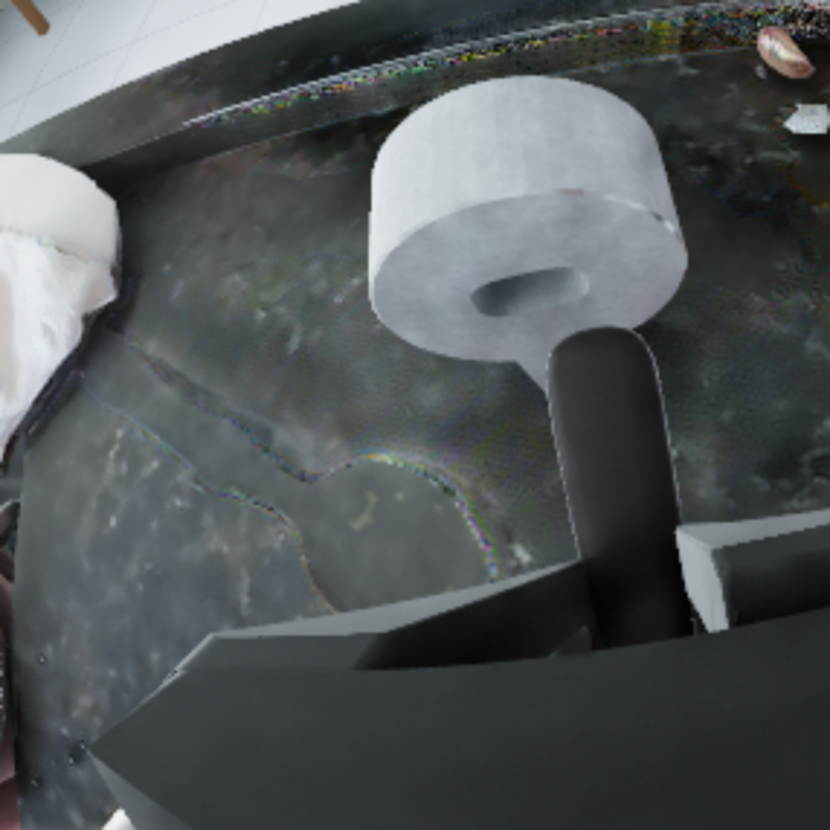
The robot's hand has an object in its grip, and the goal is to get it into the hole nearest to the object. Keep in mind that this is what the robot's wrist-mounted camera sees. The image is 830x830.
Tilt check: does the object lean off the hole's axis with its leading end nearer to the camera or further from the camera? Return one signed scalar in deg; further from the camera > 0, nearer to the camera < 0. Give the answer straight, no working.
-13
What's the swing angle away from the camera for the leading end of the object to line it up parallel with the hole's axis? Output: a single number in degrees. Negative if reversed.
13
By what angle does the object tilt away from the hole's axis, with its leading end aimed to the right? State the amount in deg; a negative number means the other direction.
0
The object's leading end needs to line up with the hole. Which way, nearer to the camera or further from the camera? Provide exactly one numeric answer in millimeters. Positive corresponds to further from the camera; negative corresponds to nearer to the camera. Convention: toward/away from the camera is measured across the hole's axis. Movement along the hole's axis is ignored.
2.8
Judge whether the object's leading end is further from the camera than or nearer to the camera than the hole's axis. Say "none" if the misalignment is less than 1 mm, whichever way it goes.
nearer
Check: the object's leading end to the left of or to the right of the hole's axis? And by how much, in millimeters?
10.0 mm right
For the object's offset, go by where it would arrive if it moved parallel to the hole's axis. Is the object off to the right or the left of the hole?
It's off to the right.
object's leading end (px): [593, 329]
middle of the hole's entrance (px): [530, 293]
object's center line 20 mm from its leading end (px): [613, 445]
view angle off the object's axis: 76 degrees
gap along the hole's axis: 10.7 mm
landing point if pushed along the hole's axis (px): [584, 277]
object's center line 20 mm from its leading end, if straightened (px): [613, 440]
